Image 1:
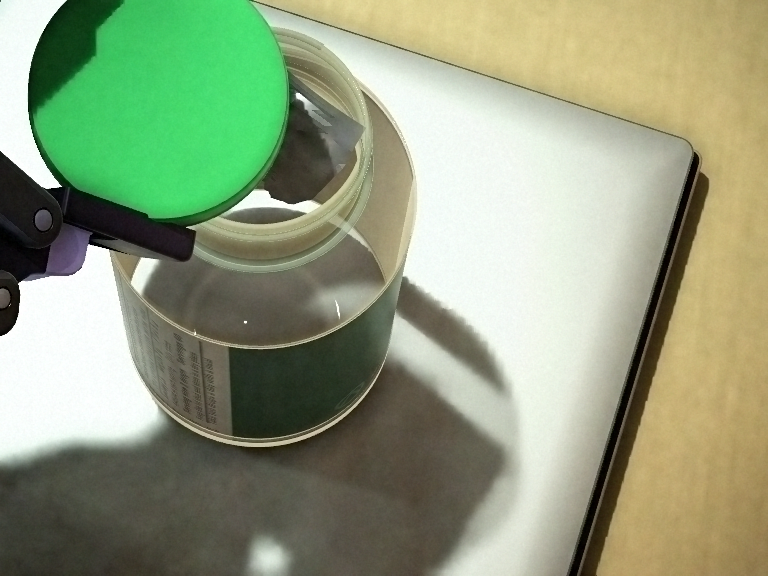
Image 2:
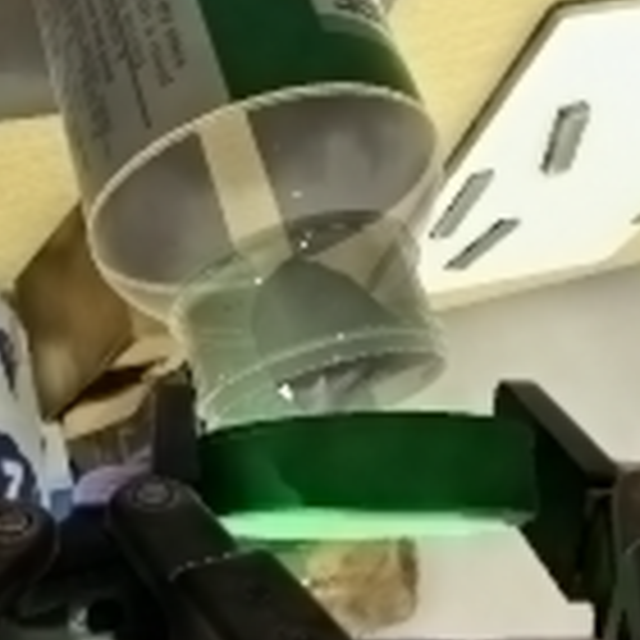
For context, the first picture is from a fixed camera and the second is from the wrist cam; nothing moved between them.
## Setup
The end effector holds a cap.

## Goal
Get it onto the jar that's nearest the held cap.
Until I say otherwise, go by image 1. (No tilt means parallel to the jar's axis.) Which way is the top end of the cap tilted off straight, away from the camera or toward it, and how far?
Toward the camera, 14 degrees
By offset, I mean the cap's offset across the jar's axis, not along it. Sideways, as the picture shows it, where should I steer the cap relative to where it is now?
Further right
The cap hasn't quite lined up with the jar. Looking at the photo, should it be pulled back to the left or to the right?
It should be pulled back to the right.
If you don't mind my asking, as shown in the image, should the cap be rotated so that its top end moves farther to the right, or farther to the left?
Its top end should move 2° farther to the left.
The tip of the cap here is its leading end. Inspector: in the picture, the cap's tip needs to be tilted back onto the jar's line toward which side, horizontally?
Right
